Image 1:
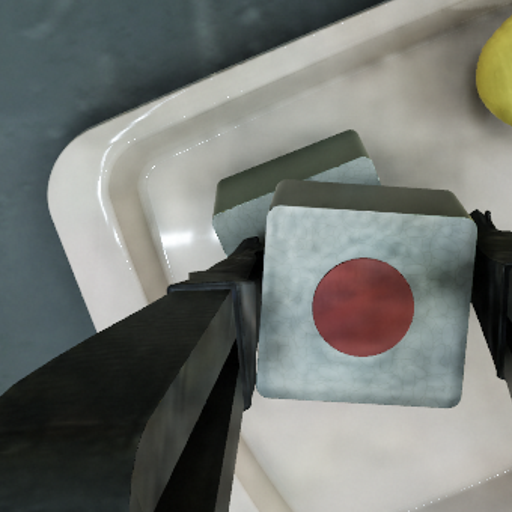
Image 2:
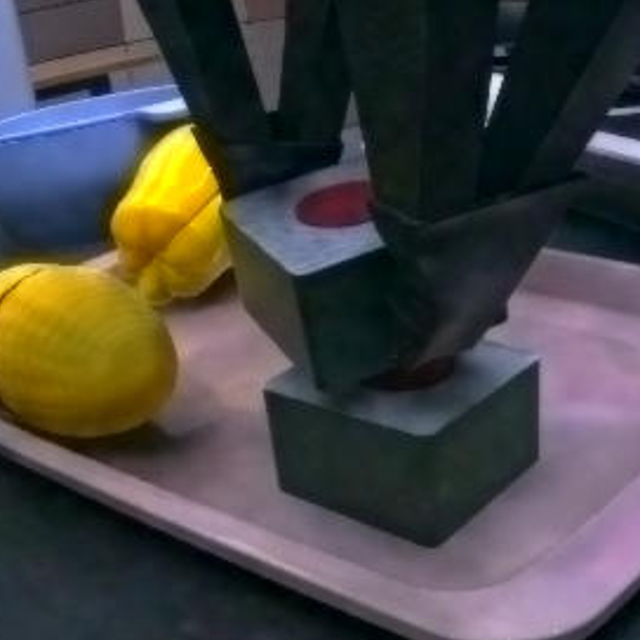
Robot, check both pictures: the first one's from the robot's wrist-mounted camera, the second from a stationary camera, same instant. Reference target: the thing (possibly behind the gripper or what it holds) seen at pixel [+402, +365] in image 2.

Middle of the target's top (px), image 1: (319, 257)
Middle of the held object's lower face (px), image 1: (360, 267)
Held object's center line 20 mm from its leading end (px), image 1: (365, 305)
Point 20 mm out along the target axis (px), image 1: (328, 304)
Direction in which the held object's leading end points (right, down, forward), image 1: [-0.03, -0.11, 0.99]
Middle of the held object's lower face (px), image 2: (369, 313)
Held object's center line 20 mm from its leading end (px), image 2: (352, 211)
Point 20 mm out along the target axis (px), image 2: (393, 256)
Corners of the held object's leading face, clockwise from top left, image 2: (241, 308), (406, 247), (514, 322), (322, 399)
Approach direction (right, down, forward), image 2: [0.09, 0.82, 0.57]
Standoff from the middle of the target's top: 7.7 mm
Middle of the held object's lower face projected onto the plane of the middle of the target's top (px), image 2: (373, 352)
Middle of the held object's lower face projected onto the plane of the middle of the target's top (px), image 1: (355, 251)
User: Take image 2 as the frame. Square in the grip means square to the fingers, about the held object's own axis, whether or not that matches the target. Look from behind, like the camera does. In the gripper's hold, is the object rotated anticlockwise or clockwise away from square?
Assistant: It's rotated clockwise by 7 degrees.
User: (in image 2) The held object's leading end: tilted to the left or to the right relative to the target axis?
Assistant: Right
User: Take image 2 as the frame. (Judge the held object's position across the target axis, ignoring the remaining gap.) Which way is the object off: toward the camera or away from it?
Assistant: Away from the camera, 6.4 mm.
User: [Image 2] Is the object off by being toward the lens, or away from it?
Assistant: Away from the lens, 6.4 mm.
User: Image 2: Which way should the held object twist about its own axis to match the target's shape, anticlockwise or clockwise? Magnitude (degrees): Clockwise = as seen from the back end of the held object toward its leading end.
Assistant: Anticlockwise, 25°
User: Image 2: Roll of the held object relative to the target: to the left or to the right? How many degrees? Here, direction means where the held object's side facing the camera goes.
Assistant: Left, 25°
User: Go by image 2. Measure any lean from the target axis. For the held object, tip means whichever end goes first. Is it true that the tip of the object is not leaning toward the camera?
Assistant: Yes
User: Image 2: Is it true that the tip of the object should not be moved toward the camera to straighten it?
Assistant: No
